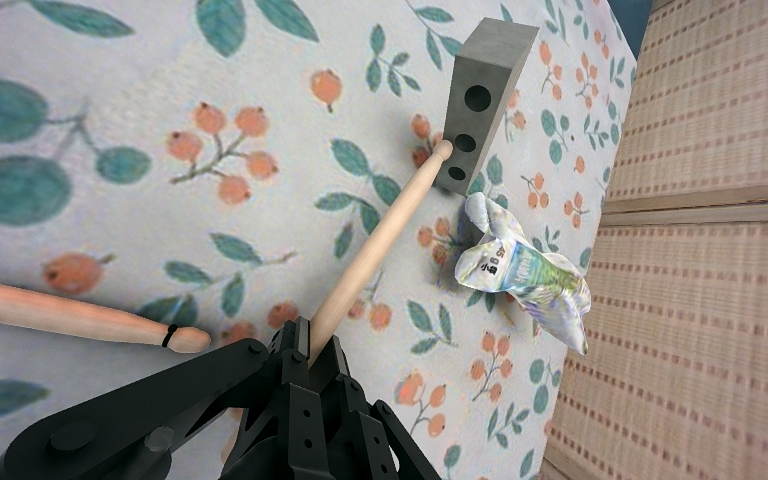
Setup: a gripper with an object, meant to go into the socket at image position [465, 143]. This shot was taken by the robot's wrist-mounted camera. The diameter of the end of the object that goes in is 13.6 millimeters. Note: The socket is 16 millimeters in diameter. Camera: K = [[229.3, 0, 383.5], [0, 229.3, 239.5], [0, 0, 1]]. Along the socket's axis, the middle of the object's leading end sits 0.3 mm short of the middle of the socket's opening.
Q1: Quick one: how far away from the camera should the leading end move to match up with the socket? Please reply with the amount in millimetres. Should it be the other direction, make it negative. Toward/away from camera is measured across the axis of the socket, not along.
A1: -8
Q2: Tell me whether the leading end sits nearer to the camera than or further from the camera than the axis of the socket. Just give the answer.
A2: Further
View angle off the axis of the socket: 46 degrees
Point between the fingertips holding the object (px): (309, 345)
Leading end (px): (447, 142)
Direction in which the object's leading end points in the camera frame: [0.55, -0.81, 0.23]
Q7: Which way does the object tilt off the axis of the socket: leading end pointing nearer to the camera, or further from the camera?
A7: Nearer
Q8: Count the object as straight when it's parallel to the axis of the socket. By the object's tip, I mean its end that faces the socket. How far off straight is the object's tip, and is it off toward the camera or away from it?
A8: 2°, toward the camera
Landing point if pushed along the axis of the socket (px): (448, 142)
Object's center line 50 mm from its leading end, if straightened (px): (414, 191)
